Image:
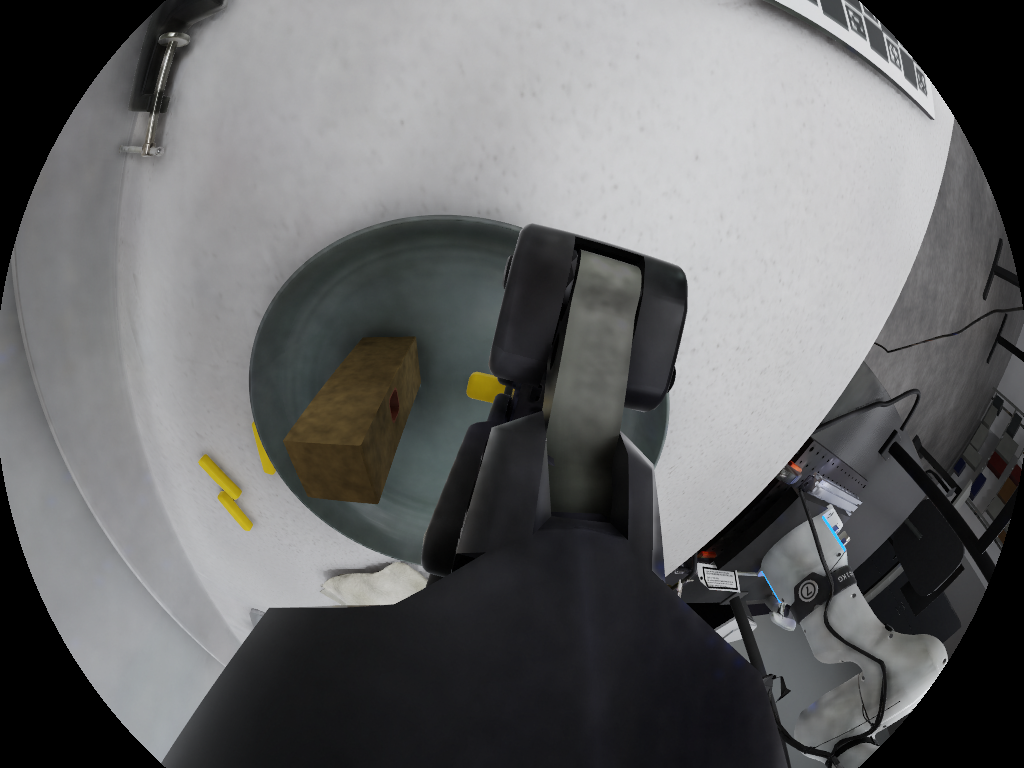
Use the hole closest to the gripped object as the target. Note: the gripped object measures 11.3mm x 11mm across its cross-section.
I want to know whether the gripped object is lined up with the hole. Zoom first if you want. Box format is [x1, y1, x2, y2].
[350, 310, 510, 470]
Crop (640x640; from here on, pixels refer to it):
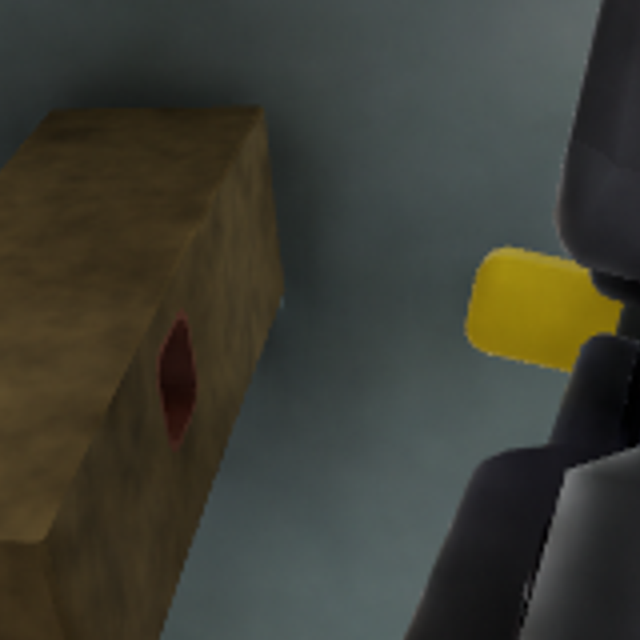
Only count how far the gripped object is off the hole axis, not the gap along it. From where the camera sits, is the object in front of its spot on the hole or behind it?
behind
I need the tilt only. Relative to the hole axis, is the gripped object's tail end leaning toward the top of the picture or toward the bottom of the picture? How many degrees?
down, 13°
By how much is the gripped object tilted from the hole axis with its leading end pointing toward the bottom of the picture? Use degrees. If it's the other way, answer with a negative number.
-13
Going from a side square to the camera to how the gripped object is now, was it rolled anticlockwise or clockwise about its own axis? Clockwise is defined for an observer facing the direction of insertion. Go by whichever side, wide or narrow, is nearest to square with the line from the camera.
anticlockwise
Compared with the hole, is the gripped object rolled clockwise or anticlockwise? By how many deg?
clockwise, 19°
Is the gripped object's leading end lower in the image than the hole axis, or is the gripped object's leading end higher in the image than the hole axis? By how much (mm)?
higher, 10 mm
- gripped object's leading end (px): (473, 293)
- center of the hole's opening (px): (178, 380)
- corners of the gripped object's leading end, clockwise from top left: (488, 241), (470, 328), (458, 348), (477, 256)
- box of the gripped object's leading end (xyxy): [458, 241, 488, 348]
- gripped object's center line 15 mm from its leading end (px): (606, 324)
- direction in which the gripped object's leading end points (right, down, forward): [-0.97, -0.22, -0.04]
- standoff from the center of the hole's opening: 33 mm
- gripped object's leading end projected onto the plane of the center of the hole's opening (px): (187, 293)
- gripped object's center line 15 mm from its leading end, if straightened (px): (610, 294)
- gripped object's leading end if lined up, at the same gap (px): (470, 383)
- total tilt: 13°
